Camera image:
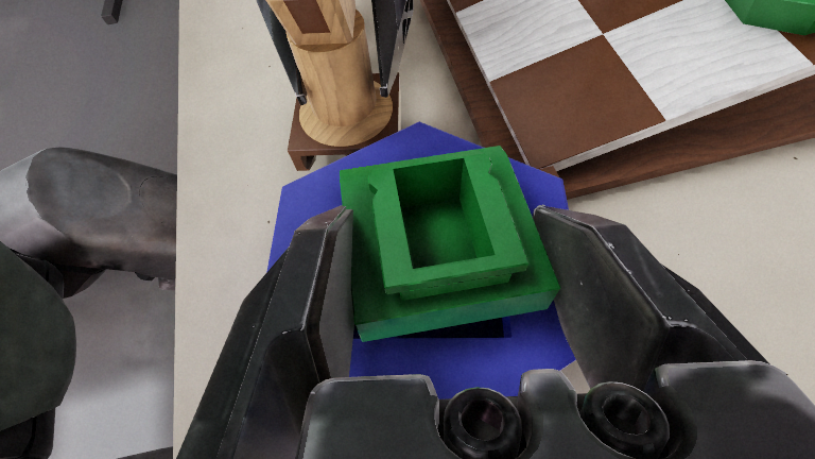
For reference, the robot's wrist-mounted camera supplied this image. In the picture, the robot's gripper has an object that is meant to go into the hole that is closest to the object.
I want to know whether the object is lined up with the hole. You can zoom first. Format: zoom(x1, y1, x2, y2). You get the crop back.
zoom(290, 80, 650, 440)
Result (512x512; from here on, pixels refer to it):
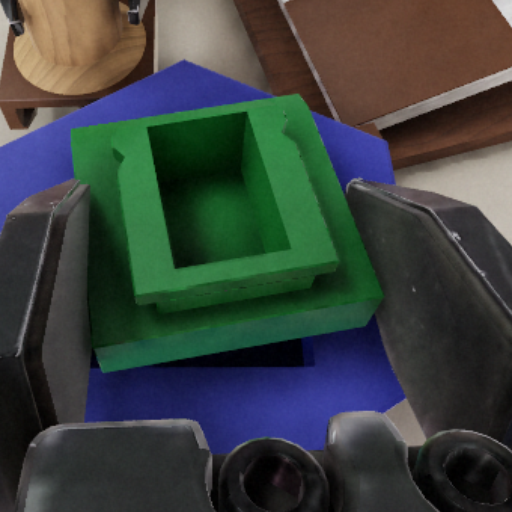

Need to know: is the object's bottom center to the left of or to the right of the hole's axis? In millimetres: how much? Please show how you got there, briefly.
Bottom at [208, 235], hole at [184, 250]
Gap along the axis ≈ 6.5 mm
Pushed straight in, it lands at [208, 249]
Its miss has a component of 23.8 px right
Scale that way ≈ 5.08 px/mm
Offset = 23.8 / 5.08 = 4.7 mm
So: 4.7 mm right

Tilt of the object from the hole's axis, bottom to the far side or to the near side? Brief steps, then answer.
Bottom at [208, 235]
10 mm back along its center line: [209, 205]
If it were straight, that would be at [208, 209]
The difference has a component of 3.9 px to the far side
At about 5.1 px/mm, that's 3.9 / 5.1 = 0.8 mm
Its tail end leans asin(0.8 / 10) = 5° that way, so its bottom points to the near side
So: Near side

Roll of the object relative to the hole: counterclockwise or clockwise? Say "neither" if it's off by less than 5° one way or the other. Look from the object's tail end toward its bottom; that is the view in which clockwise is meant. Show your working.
Across its bottom, its midline runs from [89, 255] to [325, 215]
Matched to the hole, that would run from [89, 236] to [330, 234]
So it's rolled about 10° counterclockwise
So: Counterclockwise

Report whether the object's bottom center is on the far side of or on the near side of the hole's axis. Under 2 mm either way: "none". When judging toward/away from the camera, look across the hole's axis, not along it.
none

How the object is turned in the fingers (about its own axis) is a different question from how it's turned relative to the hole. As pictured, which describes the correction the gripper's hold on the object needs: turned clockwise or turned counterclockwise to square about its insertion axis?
It needs to be turned clockwise.

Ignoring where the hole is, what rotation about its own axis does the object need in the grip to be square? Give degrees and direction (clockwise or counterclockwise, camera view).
8° clockwise
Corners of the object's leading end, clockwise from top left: [79, 160], [292, 126], [366, 326], [102, 373]
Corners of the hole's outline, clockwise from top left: [79, 156], [291, 150], [315, 366], [59, 368]
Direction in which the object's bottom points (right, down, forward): [0.04, 0.54, 0.84]
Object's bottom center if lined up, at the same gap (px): [183, 235]
